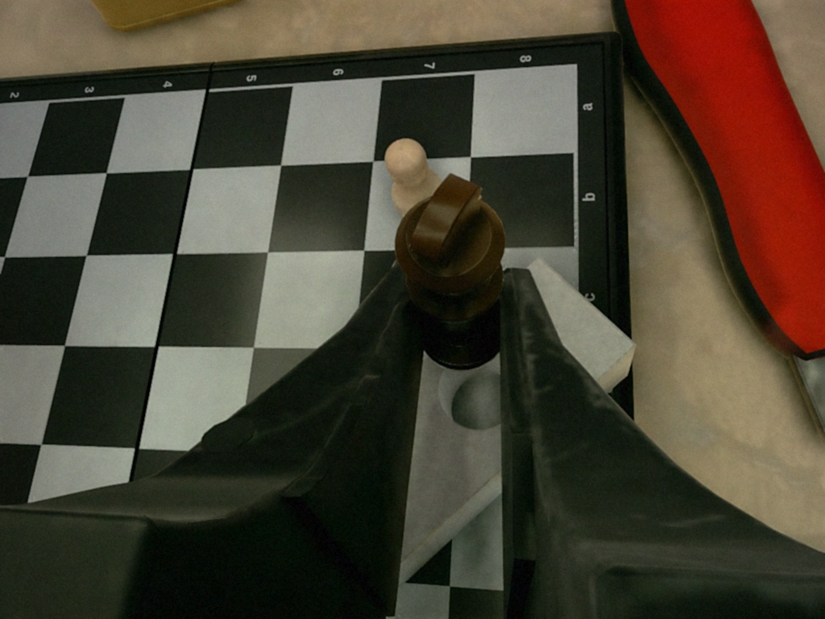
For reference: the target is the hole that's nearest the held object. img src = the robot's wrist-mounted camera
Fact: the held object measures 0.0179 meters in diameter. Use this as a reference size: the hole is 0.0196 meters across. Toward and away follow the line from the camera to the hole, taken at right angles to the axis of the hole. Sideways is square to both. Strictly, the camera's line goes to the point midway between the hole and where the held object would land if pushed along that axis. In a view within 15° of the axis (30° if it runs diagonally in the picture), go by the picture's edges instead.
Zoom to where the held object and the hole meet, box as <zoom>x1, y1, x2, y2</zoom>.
<zoom>240, 140, 570, 470</zoom>
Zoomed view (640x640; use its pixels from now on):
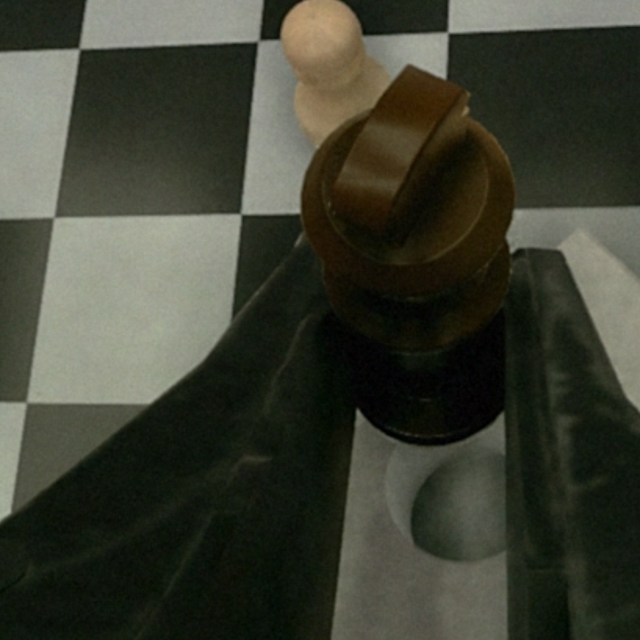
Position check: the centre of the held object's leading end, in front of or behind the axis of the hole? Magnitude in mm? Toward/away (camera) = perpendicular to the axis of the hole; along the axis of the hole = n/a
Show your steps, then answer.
Lower end at [432, 374], hole at [464, 482]
Gap along the axis ≈ 26.9 mm
Pushed straight in, it lands at [459, 442]
Its miss has a component of 38.8 px away from the viewer
Scale that way ≈ 7.82 px/mm
Offset = 38.8 / 7.82 = 5.0 mm
So: behind, 5.0 mm
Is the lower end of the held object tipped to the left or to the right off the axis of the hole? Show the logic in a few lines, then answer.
Lower end at [432, 374]
50 mm back along its center line: [401, 160]
If it were straight, that would be at [346, 166]
The difference has a component of 52.9 px to the right
At about 13.4 px/mm, that's 52.9 / 13.4 = 3.9 mm
Its tail end leans asin(3.9 / 50) = 4° that way, so its lower end points to the left
So: left
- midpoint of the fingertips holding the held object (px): [429, 228]
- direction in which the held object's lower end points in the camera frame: [0.11, 0.35, 0.93]
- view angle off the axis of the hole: 15°
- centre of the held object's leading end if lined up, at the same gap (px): [436, 420]
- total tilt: 5°
